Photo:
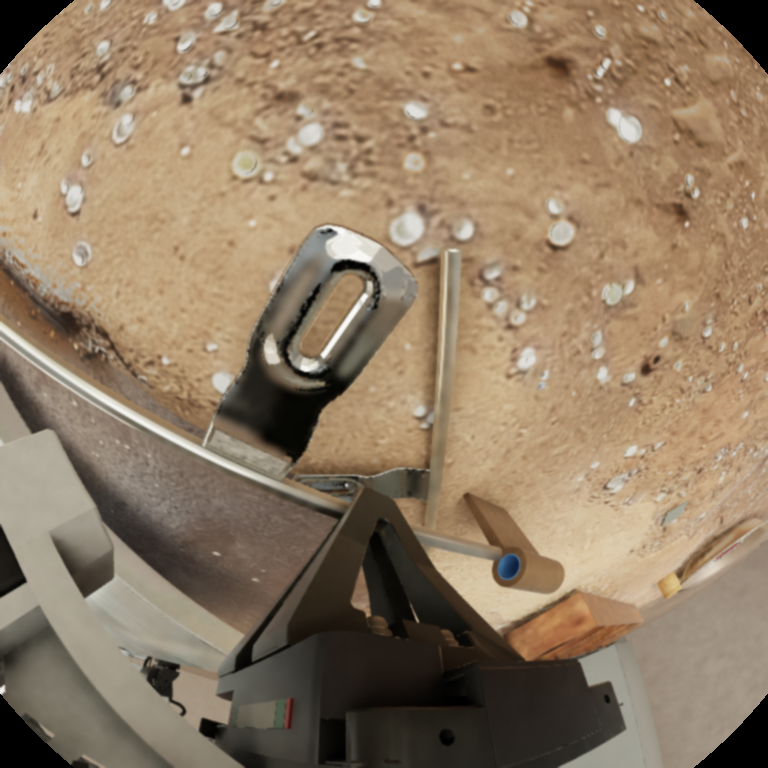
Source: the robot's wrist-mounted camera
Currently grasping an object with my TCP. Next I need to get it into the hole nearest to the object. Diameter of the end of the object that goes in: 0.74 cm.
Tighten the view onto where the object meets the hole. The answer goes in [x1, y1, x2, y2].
[440, 510, 540, 610]
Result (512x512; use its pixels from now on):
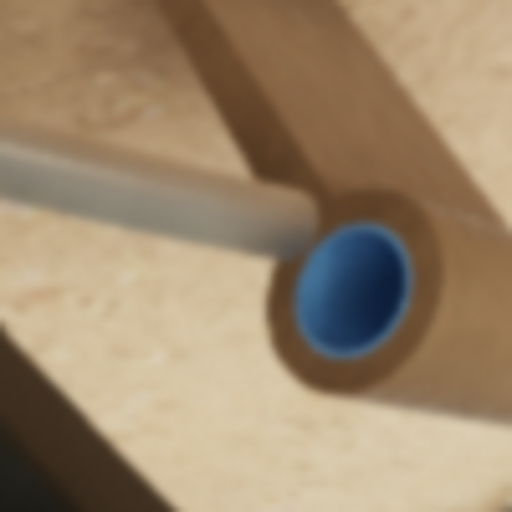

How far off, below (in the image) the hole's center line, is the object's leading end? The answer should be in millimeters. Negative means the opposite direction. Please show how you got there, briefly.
Leading end at (295, 227), hole at (352, 290)
Gap along the axis ≈ 6.3 mm
Pushed straight in, it lands at (330, 238)
Its miss has a component of 44.3 px toward the top of the picture
Scale that way ≈ 9.75 px/mm
Offset = 44.3 / 9.75 = 4.5 mm
Final answer: -4.5

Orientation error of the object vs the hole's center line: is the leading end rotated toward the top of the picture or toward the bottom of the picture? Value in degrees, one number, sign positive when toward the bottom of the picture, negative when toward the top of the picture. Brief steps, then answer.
Leading end at (295, 227)
30 mm back along its center line: (89, 178)
If it were straight, that would be at (99, 162)
The difference has a component of 18.5 px toward the bottom of the picture
At about 11.07 px/mm, that's 18.5 / 11.07 = 1.7 mm
Its tail end leans asin(1.7 / 30) = 3° that way, so its leading end points toward the top of the picture
Final answer: -3

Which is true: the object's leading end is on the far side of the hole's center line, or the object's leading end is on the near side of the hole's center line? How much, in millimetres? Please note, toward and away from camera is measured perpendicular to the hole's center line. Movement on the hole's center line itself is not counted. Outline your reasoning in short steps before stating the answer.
Leading end at (295, 227), hole at (352, 290)
Gap along the axis ≈ 6.3 mm
Pushed straight in, it lands at (330, 238)
Its miss has a component of 38.0 px to the far side
Scale that way ≈ 7.69 px/mm
Offset = 38.0 / 7.69 = 4.9 mm
Final answer: 4.9 mm to the far side
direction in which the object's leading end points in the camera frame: [0.81, 0.45, 0.37]
